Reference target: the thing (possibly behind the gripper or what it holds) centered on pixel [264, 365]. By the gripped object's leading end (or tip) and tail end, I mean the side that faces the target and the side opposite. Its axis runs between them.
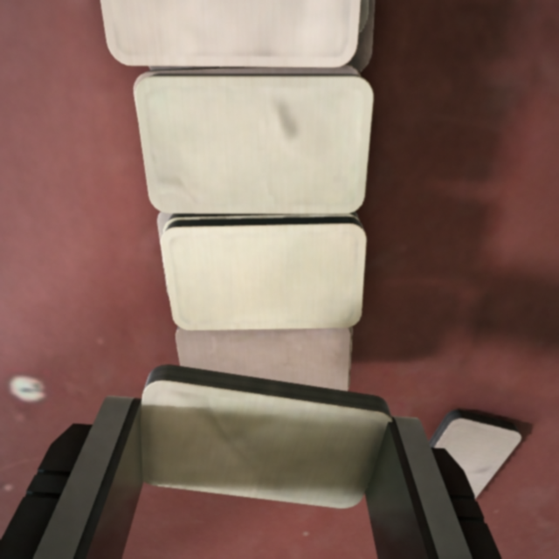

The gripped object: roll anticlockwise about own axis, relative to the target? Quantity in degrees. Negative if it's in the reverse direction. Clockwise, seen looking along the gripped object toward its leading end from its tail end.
-13.6
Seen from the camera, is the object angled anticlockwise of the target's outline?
No
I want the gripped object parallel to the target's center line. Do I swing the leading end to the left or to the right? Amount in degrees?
1.5° right
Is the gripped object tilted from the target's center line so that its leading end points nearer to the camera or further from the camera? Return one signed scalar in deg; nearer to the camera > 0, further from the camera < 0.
0.0
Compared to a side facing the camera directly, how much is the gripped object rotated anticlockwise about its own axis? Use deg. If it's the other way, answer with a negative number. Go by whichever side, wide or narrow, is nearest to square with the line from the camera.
-9.8
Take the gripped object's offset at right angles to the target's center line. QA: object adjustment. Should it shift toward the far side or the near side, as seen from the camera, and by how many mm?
Far side, 11.4 mm
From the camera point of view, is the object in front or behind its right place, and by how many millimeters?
In front, 11.4 mm
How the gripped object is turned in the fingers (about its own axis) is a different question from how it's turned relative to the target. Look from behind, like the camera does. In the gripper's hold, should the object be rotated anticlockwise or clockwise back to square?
It should be rotated anticlockwise by 5.5 degrees.
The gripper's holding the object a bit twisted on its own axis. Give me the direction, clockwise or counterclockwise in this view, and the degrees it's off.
Clockwise, 5.5°
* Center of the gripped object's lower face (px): [261, 432]
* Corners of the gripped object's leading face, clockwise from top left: [149, 360], [394, 397], [353, 491], [139, 464]
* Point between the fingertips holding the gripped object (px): [260, 455]
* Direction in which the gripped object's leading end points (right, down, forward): [-0.01, -0.49, 0.87]
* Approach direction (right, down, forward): [0.01, -0.48, 0.87]
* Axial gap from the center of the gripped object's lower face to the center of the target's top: 35.2 mm
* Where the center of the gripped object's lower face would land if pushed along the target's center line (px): [267, 332]
